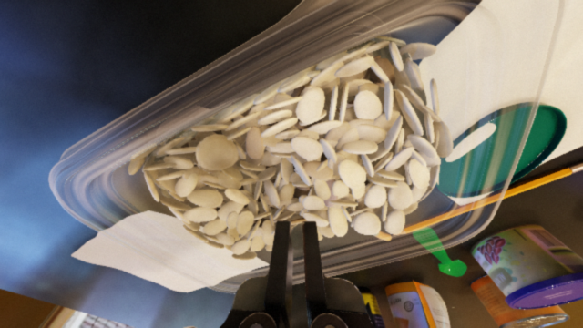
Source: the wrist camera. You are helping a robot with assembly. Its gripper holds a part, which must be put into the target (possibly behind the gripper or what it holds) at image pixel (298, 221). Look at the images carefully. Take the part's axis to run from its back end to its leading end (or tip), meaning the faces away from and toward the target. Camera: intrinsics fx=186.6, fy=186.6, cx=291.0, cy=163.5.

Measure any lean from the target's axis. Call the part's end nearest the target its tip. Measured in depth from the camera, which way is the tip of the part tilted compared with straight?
Away from the camera

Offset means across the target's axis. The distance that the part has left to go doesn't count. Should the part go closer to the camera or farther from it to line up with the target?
Closer

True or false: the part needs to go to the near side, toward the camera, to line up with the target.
True

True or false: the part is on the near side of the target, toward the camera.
False
